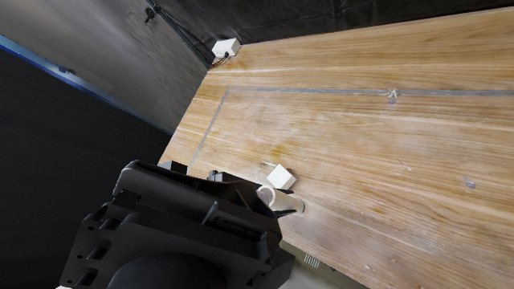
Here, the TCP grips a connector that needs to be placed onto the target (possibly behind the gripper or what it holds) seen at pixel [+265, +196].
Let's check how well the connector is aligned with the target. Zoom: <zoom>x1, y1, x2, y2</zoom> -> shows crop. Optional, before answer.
<zoom>200, 150, 300, 250</zoom>
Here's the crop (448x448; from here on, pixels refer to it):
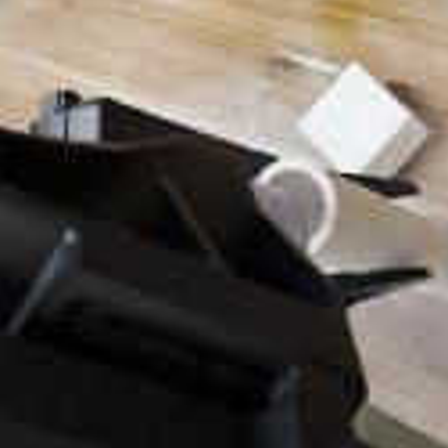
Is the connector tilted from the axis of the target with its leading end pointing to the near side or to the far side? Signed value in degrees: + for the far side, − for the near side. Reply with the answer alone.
-26
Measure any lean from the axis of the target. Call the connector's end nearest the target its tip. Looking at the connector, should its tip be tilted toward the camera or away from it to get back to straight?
away
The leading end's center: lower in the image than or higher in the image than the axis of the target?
Lower
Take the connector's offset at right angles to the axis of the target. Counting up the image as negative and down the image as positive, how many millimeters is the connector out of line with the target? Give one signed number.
+13 mm
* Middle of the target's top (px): (290, 207)
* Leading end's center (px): (267, 254)
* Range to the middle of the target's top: 21.9 cm
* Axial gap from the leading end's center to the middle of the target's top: 10 mm
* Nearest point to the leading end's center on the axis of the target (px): (274, 202)
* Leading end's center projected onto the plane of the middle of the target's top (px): (283, 257)
